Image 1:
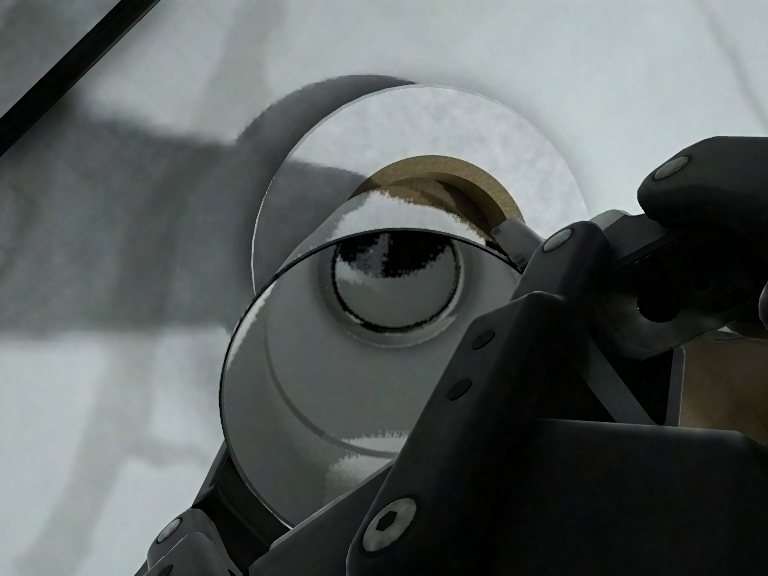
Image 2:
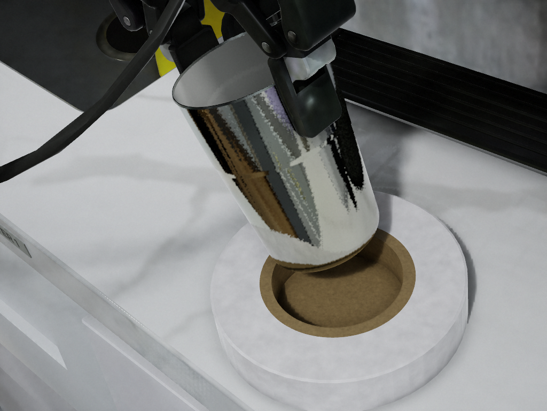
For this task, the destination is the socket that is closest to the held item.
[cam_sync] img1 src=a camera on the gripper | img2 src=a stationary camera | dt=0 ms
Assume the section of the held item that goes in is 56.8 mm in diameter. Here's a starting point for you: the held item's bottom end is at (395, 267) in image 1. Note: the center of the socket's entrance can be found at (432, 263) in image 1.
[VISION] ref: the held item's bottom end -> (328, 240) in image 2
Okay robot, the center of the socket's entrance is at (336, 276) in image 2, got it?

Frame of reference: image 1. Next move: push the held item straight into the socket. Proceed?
Not yet. Tilt the held item's back end 11.6 degrees to the right and 14.5 degrees toward the top of the picture, pivoting on its leading end. Shift the held item 15.1 mm to the right. Then guide it straight in.
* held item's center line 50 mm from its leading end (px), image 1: (398, 322)
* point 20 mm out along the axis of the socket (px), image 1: (450, 264)
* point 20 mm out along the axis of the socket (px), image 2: (332, 246)
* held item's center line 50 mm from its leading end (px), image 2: (287, 155)
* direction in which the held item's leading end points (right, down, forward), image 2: [0.39, 0.77, 0.50]
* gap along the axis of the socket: 8.9 mm
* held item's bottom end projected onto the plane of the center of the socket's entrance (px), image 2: (330, 253)
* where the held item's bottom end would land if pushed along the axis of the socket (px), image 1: (389, 266)
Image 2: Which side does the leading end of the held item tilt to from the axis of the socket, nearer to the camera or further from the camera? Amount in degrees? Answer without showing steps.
nearer, 11.6 degrees
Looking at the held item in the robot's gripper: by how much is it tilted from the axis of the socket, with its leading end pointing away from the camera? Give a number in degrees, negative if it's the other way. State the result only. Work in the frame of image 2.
-11.6
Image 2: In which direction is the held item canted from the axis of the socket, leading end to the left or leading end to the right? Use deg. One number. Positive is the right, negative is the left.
14.8
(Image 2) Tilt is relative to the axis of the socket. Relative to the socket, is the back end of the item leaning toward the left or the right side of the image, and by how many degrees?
Toward the left side, 14.8 degrees
